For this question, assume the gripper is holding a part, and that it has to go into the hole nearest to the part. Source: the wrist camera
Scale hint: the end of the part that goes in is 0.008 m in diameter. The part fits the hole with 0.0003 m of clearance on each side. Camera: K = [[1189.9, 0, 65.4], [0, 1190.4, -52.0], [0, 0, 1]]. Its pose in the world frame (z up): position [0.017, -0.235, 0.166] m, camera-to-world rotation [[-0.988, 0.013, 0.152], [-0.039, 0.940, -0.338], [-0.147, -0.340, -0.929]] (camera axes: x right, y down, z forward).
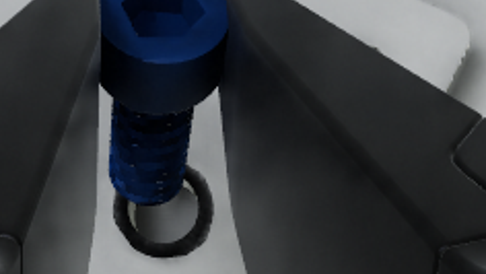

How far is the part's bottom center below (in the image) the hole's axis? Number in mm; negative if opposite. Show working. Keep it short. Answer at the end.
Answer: Bottom at [146, 174], hole at [163, 207]
Gap along the axis ≈ 23.0 mm
Pushed straight in, it lands at [161, 204]
Its miss has a component of 2.3 px up in the image
Scale that way ≈ 8.11 px/mm
Offset = 2.3 / 8.11 = 0.3 mm
So: -0.3
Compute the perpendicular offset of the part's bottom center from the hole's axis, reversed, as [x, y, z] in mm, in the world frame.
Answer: [-0.2, 0.3, 0.0]
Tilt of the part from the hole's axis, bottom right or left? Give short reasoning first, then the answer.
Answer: Bottom at [146, 174]
20 mm back along its center line: [157, 61]
If it were straight, that would be at [127, 139]
The difference has a component of 29.8 px right
At about 10.72 px/mm, that's 29.8 / 10.72 = 2.8 mm
Its top leans asin(2.8 / 20) = 8° that way, so its bottom points left
So: Left
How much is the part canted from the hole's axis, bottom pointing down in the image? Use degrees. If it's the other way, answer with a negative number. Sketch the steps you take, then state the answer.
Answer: Bottom at [146, 174]
20 mm back along its center line: [157, 61]
If it were straight, that would be at [127, 139]
The difference has a component of 81.4 px up in the image
At about 10.55 px/mm, that's 81.4 / 10.55 = 7.7 mm
Its top leans asin(7.7 / 20) = 23° that way, so its bottom points down in the image
So: +23
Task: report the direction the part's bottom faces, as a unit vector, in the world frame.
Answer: [0.12, 0.39, -0.91]
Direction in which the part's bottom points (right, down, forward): [0.00, 0.68, 0.73]
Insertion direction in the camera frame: [0.15, 0.34, 0.93]
